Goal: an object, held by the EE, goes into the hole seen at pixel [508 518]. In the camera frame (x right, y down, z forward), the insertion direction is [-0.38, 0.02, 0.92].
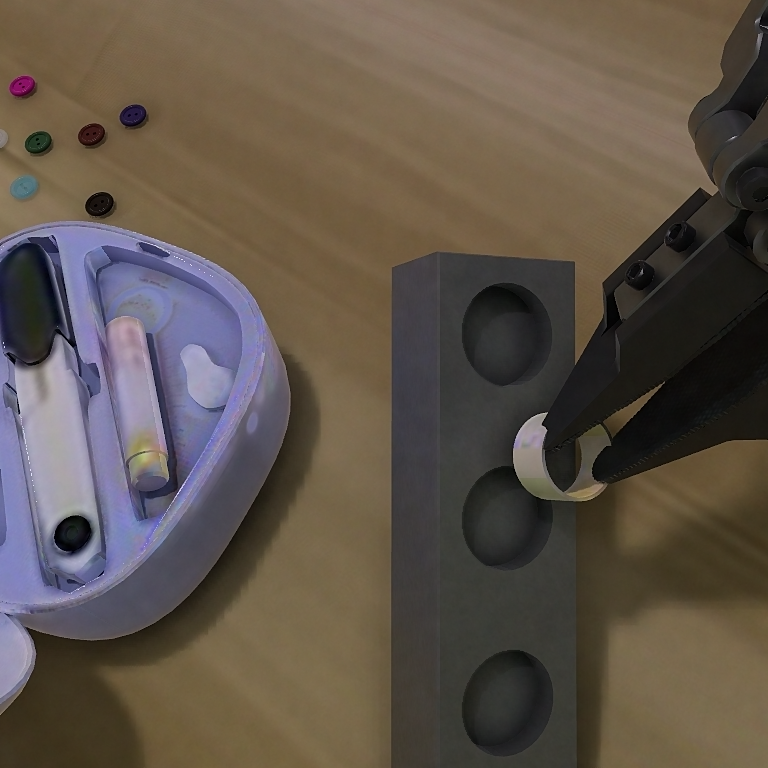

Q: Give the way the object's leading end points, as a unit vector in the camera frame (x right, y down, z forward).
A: [-0.43, 0.08, 0.90]
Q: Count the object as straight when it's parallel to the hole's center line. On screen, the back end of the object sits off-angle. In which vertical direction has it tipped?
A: Up
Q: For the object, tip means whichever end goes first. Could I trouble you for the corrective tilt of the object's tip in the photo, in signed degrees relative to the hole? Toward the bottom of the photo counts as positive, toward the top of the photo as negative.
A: -4°
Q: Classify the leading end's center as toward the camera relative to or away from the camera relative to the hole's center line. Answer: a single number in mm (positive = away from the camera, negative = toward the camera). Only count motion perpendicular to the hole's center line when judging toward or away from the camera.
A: +5.2
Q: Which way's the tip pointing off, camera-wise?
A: Toward the camera.
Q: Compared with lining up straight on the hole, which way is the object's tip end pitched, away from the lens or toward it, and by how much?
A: Toward the lens, 2°
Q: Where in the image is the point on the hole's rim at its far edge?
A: (552, 524)
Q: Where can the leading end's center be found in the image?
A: (549, 456)
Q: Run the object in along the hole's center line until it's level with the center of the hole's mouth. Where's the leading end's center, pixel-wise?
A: (537, 454)
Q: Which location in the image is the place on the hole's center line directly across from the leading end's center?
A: (519, 520)
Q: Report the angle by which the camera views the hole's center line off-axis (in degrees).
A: 31
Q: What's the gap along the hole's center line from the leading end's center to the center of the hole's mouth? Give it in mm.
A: 5.0 mm
